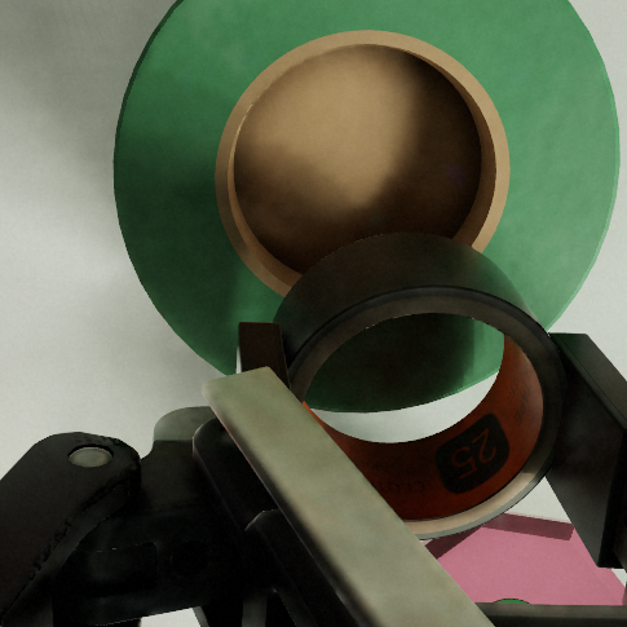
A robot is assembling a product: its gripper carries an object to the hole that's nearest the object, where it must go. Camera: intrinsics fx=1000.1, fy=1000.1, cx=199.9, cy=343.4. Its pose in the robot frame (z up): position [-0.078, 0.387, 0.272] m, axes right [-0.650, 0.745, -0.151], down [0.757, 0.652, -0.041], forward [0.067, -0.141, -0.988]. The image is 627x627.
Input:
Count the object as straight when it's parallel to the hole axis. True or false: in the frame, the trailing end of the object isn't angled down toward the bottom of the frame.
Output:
False
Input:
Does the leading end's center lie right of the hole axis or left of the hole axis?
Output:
right
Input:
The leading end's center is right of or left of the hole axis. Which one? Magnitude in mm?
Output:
right, 7.4 mm
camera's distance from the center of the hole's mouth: 18.5 cm
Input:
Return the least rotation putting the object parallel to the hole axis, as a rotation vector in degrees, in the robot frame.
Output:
[9, -4, -1]
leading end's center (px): (396, 353)
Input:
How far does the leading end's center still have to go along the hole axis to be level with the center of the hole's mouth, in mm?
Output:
Hard to tell when looking along the axis: probably 5 to 24 mm. A look from the side would help.
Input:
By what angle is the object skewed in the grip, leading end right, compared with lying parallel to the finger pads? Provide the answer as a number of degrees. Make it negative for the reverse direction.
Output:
0.0
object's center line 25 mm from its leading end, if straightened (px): (411, 400)
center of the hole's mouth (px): (360, 179)
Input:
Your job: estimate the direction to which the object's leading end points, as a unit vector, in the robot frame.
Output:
[-0.27, -0.39, -0.88]
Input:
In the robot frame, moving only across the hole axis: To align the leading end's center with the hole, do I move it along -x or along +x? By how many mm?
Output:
-x, 17.5 mm
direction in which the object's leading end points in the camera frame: [0.02, -0.42, 0.91]
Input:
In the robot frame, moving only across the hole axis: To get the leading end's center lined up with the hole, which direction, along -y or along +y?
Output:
-y
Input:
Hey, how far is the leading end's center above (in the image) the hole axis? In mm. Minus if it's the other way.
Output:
-29.8
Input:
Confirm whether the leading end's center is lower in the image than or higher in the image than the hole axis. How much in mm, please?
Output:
lower, 29.8 mm
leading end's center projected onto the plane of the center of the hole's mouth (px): (392, 338)
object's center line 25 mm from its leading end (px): (422, 421)
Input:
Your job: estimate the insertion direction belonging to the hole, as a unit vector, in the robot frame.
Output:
[-0.22, -0.25, -0.94]
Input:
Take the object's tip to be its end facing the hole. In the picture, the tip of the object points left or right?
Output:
left
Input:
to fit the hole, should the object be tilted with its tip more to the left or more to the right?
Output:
right
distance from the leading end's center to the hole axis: 30.7 mm
